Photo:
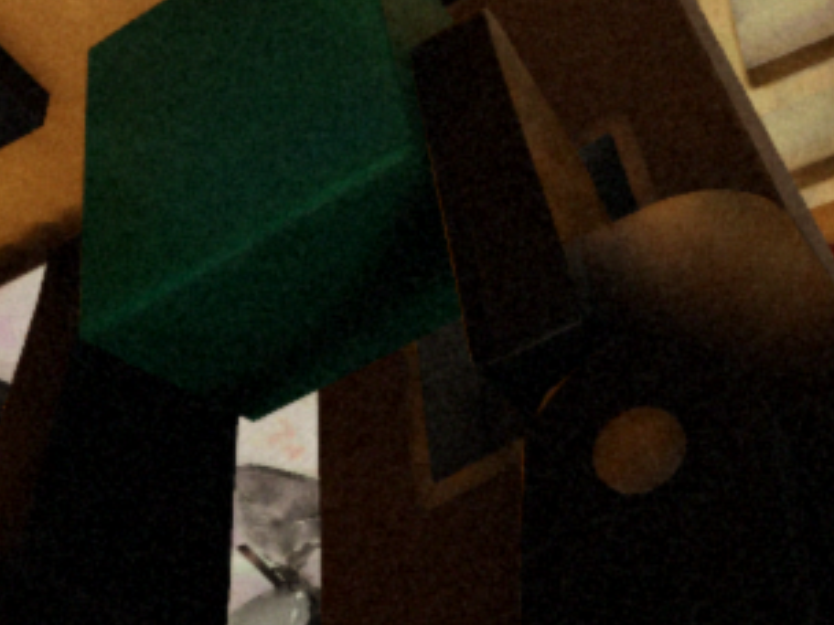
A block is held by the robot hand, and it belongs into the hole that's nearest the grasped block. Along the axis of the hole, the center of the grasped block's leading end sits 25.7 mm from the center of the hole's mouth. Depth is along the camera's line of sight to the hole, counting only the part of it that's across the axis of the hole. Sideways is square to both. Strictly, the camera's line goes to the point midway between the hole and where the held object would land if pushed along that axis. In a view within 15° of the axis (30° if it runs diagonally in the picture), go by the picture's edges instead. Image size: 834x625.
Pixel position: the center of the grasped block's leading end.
(363, 217)
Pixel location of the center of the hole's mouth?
(526, 297)
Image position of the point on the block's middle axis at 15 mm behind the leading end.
(278, 146)
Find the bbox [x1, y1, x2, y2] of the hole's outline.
[406, 131, 693, 482]
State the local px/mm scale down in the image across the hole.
8.4
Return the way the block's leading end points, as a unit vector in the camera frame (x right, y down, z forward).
[0.49, 0.45, 0.75]
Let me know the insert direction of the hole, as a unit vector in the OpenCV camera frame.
[0.62, 0.53, 0.58]
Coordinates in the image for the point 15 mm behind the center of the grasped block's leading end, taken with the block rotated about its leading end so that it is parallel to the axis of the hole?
(260, 135)
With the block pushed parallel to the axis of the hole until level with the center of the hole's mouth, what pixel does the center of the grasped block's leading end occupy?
(502, 329)
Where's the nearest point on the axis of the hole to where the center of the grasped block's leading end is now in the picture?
(391, 181)
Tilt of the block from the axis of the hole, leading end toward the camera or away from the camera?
Away
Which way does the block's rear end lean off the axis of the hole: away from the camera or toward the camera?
Toward
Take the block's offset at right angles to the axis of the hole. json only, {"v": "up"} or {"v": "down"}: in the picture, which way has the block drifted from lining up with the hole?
{"v": "down"}
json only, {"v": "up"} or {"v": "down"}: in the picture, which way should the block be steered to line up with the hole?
{"v": "up"}
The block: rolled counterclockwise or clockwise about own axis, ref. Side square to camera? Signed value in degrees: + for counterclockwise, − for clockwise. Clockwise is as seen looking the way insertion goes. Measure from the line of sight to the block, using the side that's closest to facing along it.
-31
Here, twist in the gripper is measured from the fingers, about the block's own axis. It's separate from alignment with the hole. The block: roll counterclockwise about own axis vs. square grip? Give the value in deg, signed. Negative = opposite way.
-1
